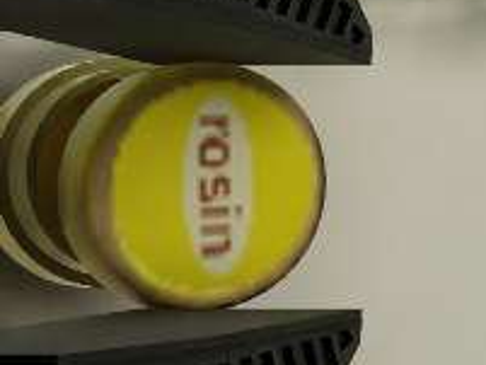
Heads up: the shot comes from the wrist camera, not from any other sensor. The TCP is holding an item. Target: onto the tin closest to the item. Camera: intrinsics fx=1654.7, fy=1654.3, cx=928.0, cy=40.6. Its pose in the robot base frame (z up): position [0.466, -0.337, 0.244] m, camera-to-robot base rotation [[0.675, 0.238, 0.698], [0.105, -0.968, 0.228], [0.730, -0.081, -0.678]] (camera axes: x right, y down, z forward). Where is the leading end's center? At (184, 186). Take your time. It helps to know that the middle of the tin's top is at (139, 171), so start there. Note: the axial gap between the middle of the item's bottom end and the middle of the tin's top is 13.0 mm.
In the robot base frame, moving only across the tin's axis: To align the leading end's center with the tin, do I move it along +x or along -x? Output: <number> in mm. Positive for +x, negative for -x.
-1
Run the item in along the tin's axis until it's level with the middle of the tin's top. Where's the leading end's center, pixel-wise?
(141, 188)
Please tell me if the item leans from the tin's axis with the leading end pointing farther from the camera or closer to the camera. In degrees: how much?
Closer, 3 degrees
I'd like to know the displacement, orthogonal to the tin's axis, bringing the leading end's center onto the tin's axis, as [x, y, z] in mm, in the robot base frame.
[-0.7, 2.1, 0.0]
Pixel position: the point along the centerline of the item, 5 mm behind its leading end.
(204, 185)
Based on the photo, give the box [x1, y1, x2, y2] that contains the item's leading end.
[58, 65, 297, 309]
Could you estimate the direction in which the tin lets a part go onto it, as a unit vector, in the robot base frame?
[0.00, 0.00, -1.00]
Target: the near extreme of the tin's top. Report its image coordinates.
(25, 177)
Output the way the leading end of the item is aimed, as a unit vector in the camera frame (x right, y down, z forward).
[-0.77, 0.06, 0.63]
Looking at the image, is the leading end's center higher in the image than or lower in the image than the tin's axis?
Lower
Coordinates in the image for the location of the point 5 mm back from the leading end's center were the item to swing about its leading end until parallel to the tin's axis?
(201, 185)
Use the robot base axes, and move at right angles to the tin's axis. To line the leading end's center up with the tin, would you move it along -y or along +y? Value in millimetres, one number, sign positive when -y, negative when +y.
-2
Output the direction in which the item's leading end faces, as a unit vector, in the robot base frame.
[-0.06, 0.00, -1.00]
